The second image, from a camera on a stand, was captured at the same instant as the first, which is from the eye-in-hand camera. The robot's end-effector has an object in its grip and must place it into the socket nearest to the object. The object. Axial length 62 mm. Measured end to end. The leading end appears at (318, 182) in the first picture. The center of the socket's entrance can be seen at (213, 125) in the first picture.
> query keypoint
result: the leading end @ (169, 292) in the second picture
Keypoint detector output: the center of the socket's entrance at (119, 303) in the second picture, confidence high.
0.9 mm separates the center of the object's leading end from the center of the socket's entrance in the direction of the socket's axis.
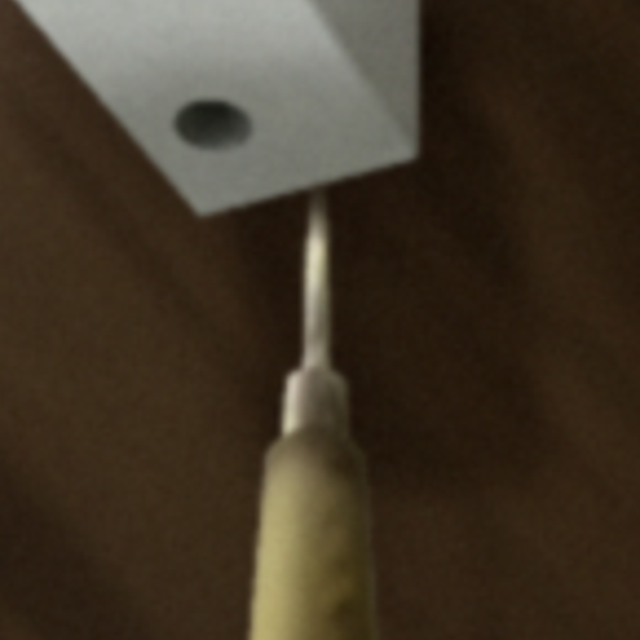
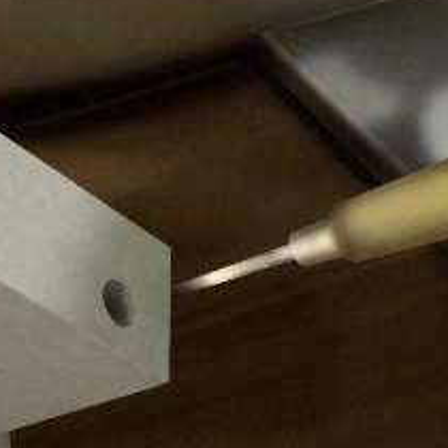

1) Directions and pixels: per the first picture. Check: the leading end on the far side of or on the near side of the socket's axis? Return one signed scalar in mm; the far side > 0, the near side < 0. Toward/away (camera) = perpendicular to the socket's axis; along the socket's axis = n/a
4.6

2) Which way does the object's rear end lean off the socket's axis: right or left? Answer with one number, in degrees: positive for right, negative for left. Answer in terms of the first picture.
1

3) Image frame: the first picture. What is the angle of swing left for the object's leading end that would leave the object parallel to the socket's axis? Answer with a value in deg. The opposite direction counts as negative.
-1

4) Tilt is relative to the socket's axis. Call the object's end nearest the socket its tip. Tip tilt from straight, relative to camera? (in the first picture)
2° toward the camera.

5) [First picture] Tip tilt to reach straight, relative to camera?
2° away from the camera.
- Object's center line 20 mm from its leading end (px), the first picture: (316, 427)
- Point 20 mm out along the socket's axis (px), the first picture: (194, 367)
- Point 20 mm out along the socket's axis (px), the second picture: (275, 247)
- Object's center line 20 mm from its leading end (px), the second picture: (327, 239)
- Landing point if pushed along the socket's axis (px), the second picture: (163, 295)
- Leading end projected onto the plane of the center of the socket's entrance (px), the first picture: (318, 172)
